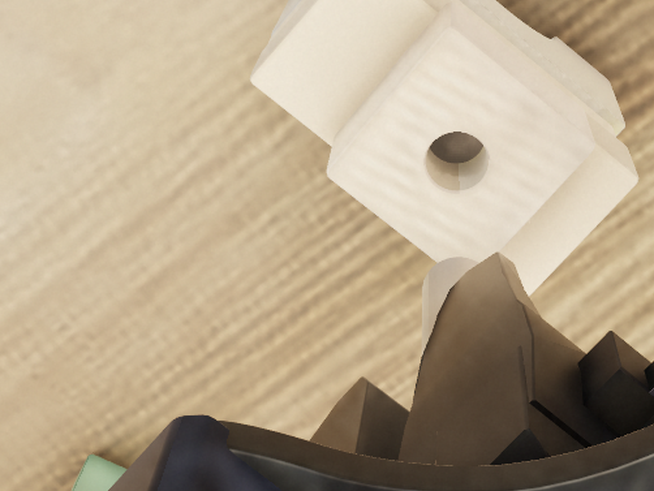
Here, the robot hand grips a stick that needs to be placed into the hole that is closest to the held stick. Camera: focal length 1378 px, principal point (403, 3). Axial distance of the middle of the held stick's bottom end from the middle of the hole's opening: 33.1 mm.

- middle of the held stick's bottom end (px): (458, 288)
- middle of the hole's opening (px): (457, 163)
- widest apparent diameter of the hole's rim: 64 px
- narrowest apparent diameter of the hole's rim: 60 px
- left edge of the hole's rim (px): (424, 163)
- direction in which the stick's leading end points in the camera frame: [0.02, -0.24, 0.97]
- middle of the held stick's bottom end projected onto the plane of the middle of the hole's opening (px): (456, 192)
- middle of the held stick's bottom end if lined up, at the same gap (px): (459, 255)
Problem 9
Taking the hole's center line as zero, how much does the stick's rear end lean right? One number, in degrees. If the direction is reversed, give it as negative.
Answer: 1
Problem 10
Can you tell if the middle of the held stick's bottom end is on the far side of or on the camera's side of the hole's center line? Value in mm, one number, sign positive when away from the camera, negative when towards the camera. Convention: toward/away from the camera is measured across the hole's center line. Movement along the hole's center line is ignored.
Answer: 4.6
